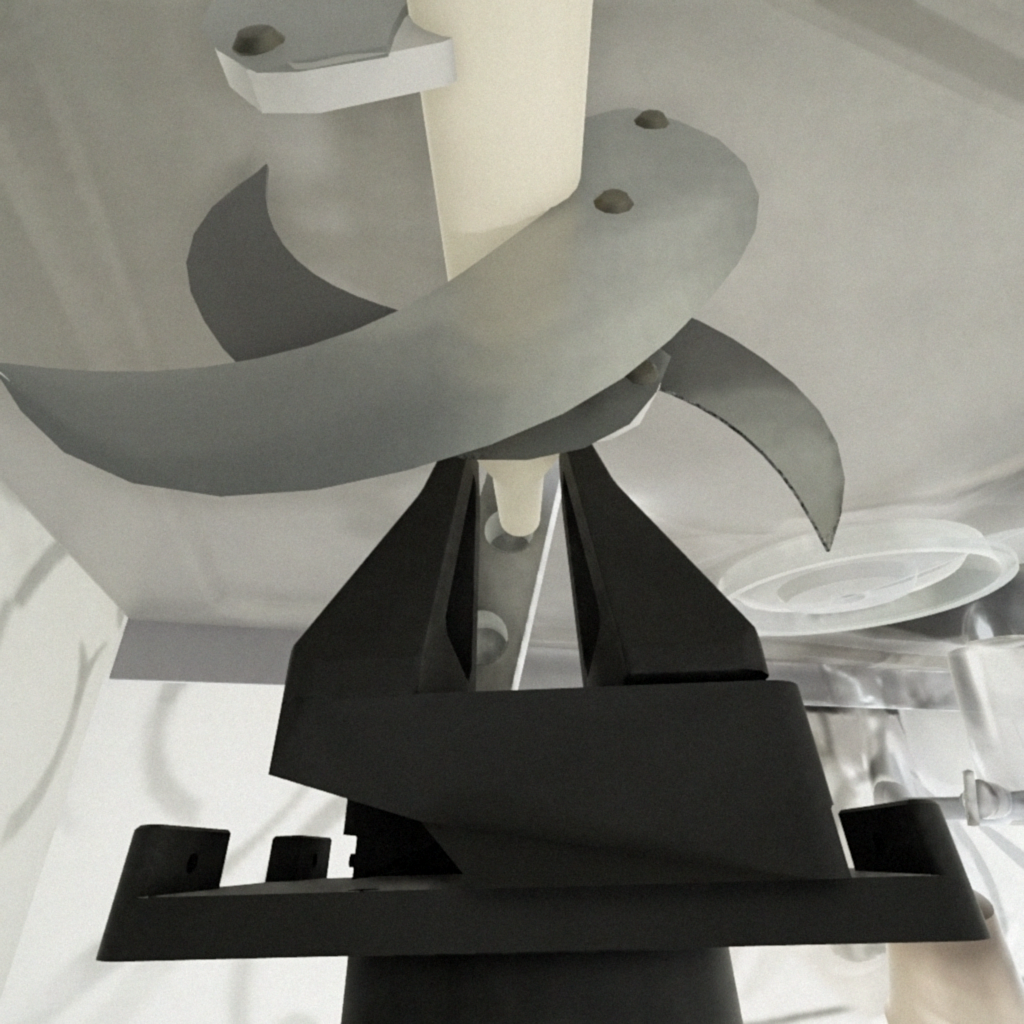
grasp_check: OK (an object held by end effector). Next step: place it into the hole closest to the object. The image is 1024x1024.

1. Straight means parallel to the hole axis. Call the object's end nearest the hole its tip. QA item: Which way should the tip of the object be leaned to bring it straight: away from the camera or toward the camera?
The tip should be leaned 4° away from the camera.
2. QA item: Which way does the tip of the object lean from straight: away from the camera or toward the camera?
The tip leans 4° toward the camera.
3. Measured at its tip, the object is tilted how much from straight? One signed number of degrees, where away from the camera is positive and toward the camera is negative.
-4°
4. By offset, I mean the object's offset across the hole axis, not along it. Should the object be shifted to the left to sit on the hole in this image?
Yes
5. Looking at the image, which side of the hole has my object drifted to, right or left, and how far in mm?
Right, 3.3 mm
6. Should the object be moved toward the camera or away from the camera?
toward the camera
